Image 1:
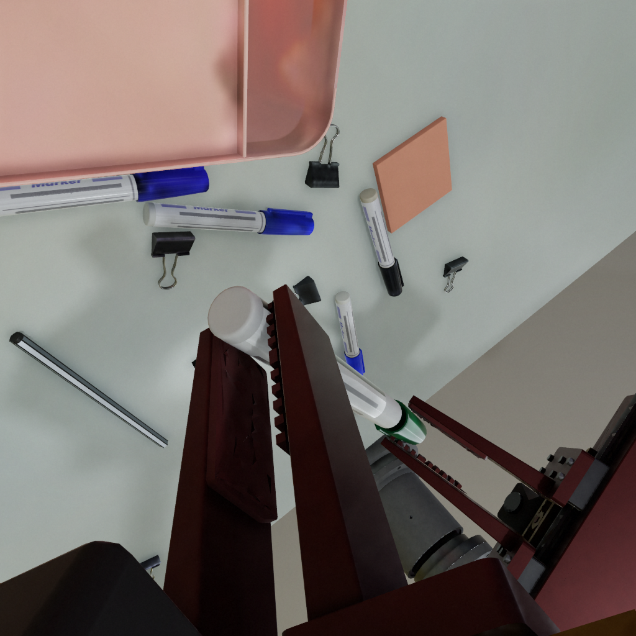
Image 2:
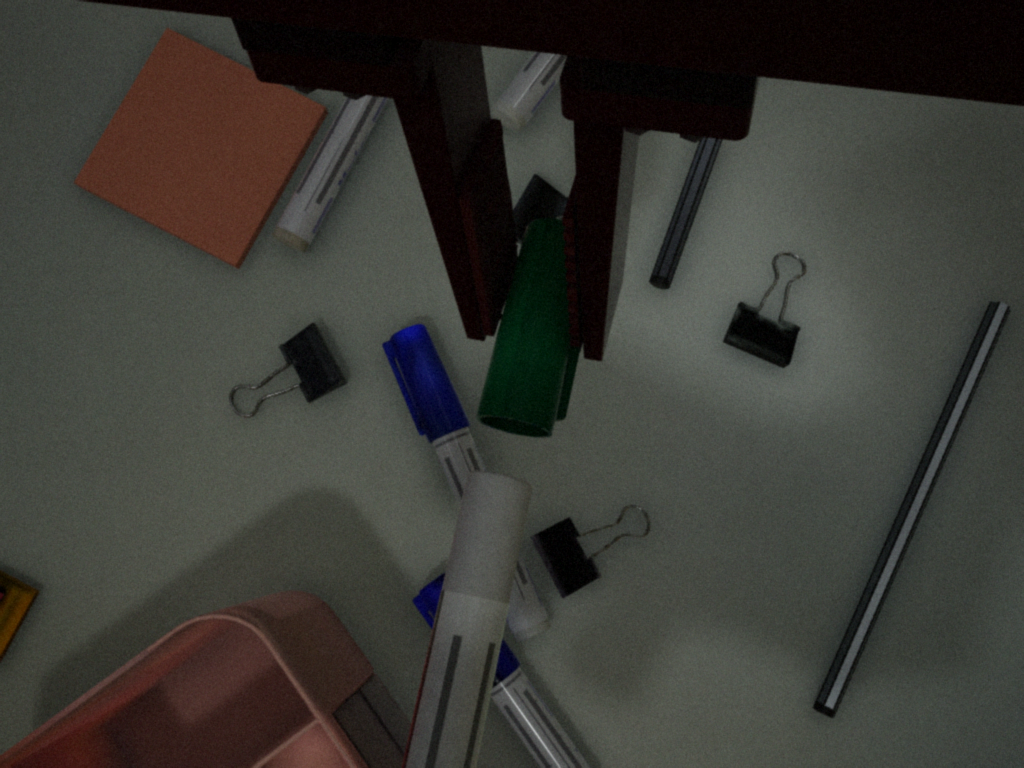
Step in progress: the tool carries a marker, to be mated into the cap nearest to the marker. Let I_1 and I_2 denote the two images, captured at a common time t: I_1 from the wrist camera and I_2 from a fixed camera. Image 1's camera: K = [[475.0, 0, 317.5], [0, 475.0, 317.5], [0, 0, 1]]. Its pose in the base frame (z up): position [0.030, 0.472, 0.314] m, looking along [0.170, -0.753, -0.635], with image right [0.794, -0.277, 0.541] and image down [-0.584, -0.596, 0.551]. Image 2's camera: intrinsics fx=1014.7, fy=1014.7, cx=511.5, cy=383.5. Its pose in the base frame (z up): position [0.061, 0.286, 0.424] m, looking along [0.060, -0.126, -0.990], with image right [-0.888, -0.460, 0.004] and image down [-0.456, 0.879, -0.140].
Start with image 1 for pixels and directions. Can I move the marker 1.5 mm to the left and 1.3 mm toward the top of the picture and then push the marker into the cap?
Yes. It's already straight, so go ahead.
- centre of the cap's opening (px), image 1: [391, 415]
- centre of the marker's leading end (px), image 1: [387, 413]
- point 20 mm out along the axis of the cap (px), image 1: [378, 406]
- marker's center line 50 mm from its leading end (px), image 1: [346, 386]
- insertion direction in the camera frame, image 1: [0.42, 0.37, 0.83]
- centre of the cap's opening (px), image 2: [514, 426]
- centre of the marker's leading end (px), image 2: [500, 477]
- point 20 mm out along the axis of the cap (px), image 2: [492, 522]
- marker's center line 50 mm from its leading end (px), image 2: [445, 735]
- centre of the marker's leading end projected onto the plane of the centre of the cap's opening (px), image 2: [512, 424]
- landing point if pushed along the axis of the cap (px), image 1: [394, 418]
